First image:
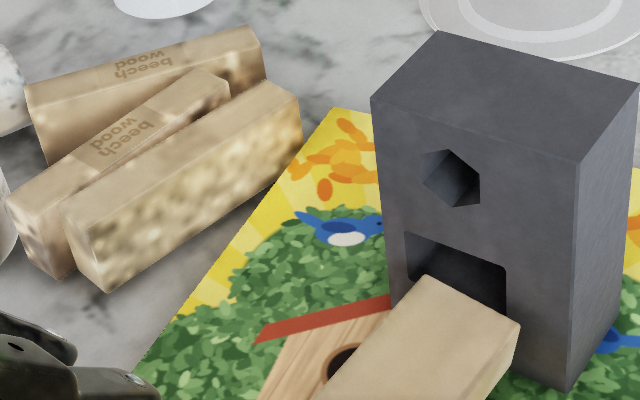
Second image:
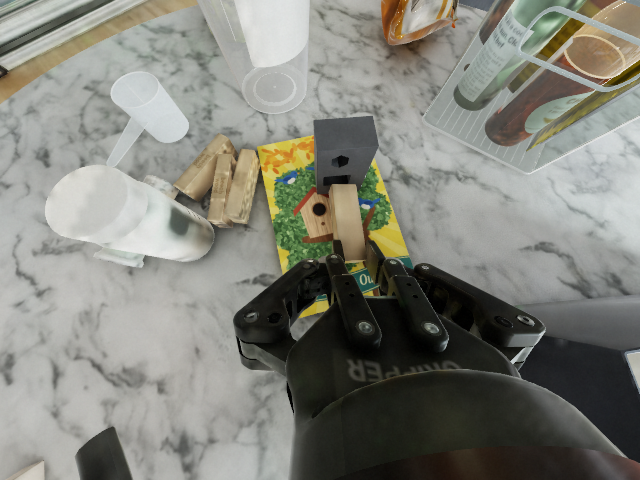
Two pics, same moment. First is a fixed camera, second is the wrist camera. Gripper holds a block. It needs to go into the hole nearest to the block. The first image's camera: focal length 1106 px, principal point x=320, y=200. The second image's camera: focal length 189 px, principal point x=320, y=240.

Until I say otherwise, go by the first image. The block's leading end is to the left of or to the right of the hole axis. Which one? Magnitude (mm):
right, 8.4 mm
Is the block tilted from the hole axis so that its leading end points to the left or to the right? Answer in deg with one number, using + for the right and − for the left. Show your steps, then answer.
Leading end at x=468, y=318
20 mm back along its center line: x=421, y=377
If it were straight, that would be at x=422, y=379
The difference has a component of 2.0 px to the left
At about 4.75 px/mm, that's 2.0 / 4.75 = 0.4 mm
Its tail end leans asin(0.4 / 20) = 1° that way, so its leading end points to the right
Final answer: 1
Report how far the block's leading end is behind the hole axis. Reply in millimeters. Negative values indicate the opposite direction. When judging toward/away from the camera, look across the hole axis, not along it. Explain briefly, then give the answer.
The first image: leading end at x=468, y=318, hole at x=454, y=273
The second image: leading end at x=341, y=187, hole at x=336, y=180
Let g be the gap along the axis, d the offset away from the first image's camera, and s the offset to the right in the first image
s ≈ 8.4 mm
In the first image it looks 5.9 mm out along the axis: 0.8 g + 0.6 d - 0.01 s = 5.9
In the second image it looks 4.3 mm across the axis (right is positive): -0.59 d + 0.81 s = 4.3
Solving: g = 4.3 mm, d = 4.2 mm
Final answer: 4.2
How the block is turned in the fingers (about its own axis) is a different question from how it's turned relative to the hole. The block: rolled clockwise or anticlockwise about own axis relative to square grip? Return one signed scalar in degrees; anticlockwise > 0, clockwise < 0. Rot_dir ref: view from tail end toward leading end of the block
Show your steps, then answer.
Across its leading end, its midline runs from x=421, y=292 to x=517, y=344
Square in the fingers, that would run from x=421, y=298 to x=518, y=338
So it's rolled about 9° clockwise
Final answer: -9
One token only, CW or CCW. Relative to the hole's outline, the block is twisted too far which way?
CW
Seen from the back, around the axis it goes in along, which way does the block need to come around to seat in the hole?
Counterclockwise
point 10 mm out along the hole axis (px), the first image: x=432, y=302
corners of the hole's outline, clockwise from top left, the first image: x=403, y=229, x=506, y=267, x=506, y=318, x=408, y=279
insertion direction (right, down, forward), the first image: [0.57, -0.59, 0.57]
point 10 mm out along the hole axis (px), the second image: x=337, y=189
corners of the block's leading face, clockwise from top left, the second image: x=331, y=183, x=356, y=184, x=351, y=191, x=328, y=191
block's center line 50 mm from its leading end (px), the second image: x=348, y=235
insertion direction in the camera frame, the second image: [-0.10, -0.97, 0.23]
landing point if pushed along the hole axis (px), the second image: x=341, y=184
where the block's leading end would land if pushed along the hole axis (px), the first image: x=477, y=305
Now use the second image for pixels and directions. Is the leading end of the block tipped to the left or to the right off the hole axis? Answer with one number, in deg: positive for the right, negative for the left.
0
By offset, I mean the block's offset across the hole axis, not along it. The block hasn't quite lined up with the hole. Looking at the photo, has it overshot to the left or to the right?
It has overshot to the right.
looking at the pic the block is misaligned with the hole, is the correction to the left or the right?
to the left
